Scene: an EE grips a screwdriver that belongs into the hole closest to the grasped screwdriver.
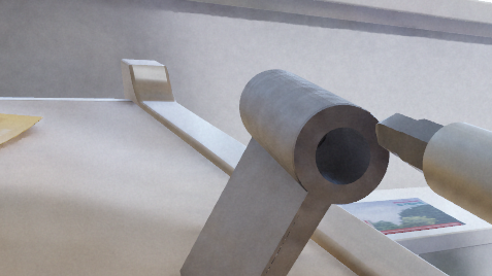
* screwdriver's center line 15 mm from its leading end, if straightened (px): (427, 152)
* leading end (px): (381, 127)
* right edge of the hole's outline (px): (370, 152)
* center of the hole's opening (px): (343, 156)

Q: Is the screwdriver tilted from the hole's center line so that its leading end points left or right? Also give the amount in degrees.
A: 1 degree left

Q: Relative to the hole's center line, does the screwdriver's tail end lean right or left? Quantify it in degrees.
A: 1 degree right
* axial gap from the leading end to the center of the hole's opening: 0.014 m
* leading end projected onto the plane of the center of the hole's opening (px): (347, 109)
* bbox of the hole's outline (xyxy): [315, 127, 370, 184]

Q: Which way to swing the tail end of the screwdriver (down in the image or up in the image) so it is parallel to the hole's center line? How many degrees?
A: 1 degree down
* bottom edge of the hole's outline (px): (346, 184)

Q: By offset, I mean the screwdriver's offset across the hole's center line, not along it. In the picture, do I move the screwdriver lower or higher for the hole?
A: Move it lower in the picture.

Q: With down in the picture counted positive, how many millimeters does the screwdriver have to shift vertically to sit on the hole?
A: 8 mm
